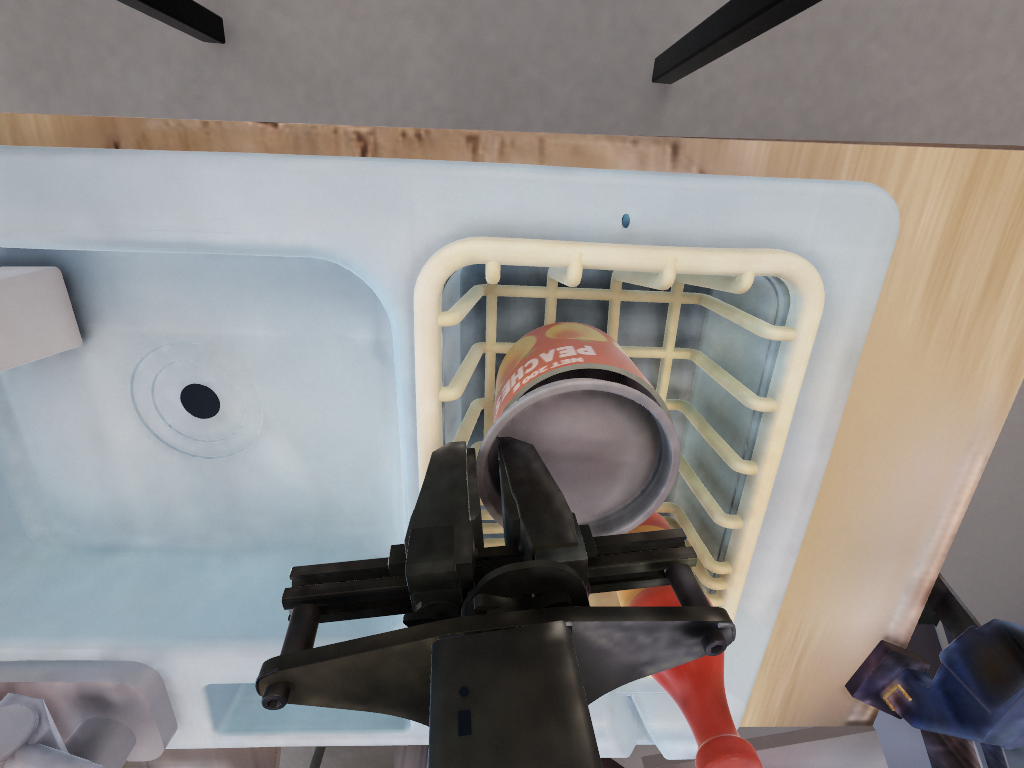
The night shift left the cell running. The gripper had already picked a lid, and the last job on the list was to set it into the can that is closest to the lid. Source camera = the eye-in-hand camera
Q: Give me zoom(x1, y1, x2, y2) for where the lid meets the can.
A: zoom(360, 280, 750, 670)
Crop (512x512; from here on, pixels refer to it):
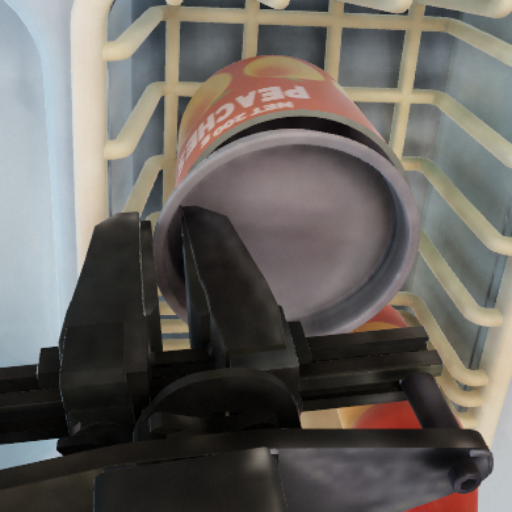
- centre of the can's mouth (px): (293, 221)
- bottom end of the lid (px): (280, 232)
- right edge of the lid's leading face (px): (394, 198)
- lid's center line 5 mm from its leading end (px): (284, 244)
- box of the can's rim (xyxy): [179, 115, 406, 315]
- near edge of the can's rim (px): (263, 120)
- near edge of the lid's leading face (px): (250, 134)
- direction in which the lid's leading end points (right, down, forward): [-0.07, -0.47, 0.88]
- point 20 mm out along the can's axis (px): (307, 263)
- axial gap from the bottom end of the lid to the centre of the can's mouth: 7.7 mm
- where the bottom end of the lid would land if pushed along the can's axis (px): (276, 217)
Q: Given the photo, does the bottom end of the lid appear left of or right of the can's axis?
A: left
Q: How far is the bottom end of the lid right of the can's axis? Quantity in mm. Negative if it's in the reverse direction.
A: -3.8
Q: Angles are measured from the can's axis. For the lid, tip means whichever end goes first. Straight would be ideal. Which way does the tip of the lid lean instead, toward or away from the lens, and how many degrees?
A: Toward the lens, 6°
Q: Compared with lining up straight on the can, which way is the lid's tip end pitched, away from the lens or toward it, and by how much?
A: Toward the lens, 6°
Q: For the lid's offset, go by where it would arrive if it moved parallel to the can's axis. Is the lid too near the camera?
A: Yes
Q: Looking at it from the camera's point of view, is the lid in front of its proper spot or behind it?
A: front
